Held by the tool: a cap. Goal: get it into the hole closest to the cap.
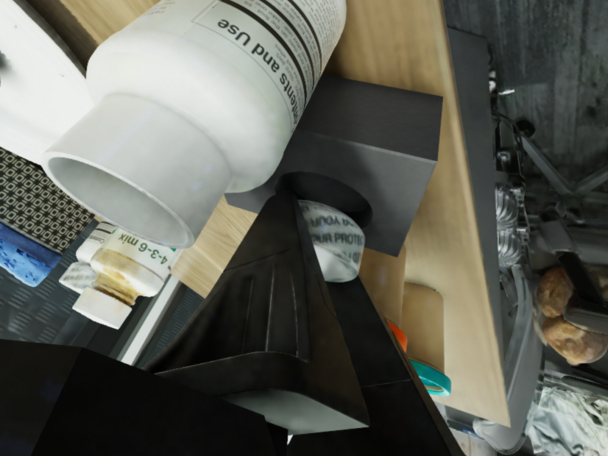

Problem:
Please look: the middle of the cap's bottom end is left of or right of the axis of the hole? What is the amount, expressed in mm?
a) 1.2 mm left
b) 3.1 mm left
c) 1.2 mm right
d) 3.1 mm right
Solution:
c

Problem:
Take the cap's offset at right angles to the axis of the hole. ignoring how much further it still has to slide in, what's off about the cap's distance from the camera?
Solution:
it's too far

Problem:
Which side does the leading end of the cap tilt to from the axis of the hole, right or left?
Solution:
left

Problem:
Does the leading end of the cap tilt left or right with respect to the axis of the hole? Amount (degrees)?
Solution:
2 degrees left

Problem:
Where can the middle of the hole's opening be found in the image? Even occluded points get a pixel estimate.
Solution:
(321, 203)

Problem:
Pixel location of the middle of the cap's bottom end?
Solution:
(318, 223)

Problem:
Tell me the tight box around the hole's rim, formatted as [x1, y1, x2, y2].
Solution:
[274, 171, 372, 230]

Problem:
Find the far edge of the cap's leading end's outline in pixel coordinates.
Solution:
(312, 240)

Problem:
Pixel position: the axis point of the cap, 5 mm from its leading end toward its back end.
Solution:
(315, 234)

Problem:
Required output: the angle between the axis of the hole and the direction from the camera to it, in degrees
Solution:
62

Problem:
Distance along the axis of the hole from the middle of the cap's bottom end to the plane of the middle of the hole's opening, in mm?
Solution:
7.6 mm

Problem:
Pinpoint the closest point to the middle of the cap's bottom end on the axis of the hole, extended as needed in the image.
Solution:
(316, 219)

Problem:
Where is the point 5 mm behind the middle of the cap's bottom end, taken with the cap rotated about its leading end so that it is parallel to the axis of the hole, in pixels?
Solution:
(314, 234)

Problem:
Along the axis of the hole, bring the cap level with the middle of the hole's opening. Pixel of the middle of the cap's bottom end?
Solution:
(323, 207)
